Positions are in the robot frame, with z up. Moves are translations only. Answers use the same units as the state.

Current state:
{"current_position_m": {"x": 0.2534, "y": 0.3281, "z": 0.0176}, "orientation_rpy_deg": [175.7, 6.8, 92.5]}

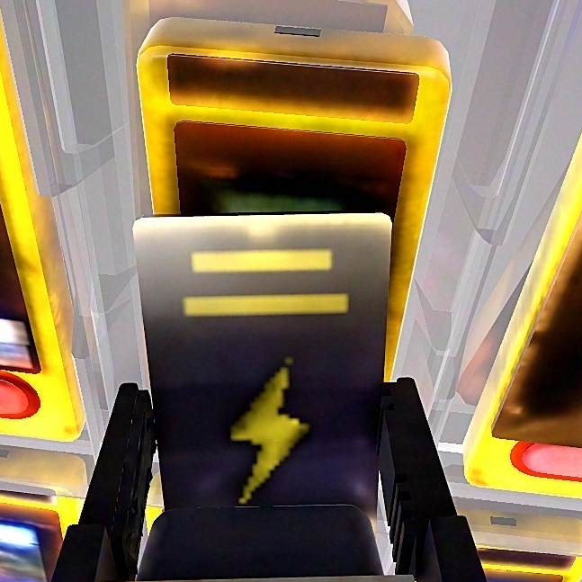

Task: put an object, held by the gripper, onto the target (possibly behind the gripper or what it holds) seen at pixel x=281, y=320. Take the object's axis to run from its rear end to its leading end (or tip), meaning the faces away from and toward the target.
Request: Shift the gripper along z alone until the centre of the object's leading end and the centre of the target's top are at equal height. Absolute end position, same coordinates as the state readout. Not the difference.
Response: {"x": 0.2534, "y": 0.3281, "z": -0.0110}
